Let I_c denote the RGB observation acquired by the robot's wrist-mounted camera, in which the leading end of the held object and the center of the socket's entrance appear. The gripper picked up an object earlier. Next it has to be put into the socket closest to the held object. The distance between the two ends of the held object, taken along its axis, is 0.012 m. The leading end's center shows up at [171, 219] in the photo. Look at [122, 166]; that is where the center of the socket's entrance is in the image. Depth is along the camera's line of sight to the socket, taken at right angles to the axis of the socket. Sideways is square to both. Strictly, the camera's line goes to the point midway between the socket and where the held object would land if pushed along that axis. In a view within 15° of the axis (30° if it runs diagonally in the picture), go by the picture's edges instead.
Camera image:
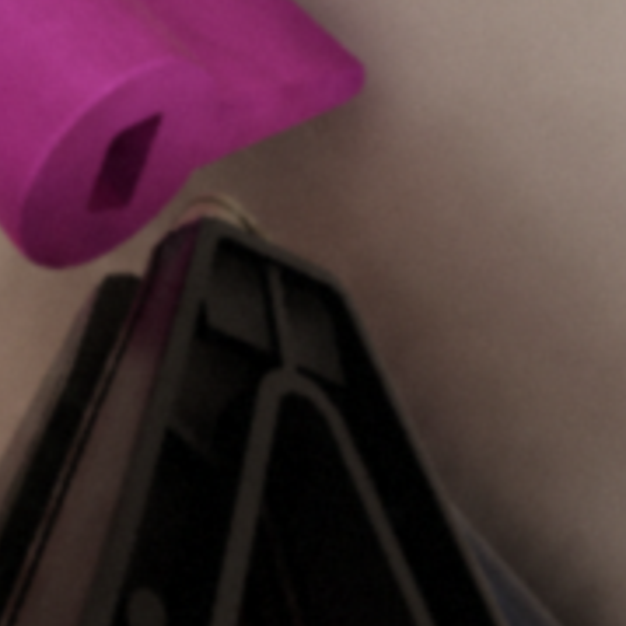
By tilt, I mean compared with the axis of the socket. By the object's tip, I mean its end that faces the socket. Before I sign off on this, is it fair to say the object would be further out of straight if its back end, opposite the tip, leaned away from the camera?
Yes

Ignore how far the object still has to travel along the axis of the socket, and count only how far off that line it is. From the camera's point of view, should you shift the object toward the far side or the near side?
The near side

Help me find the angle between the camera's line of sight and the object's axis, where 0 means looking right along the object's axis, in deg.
84

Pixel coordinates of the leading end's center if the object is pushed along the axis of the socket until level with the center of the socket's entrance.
[131, 176]
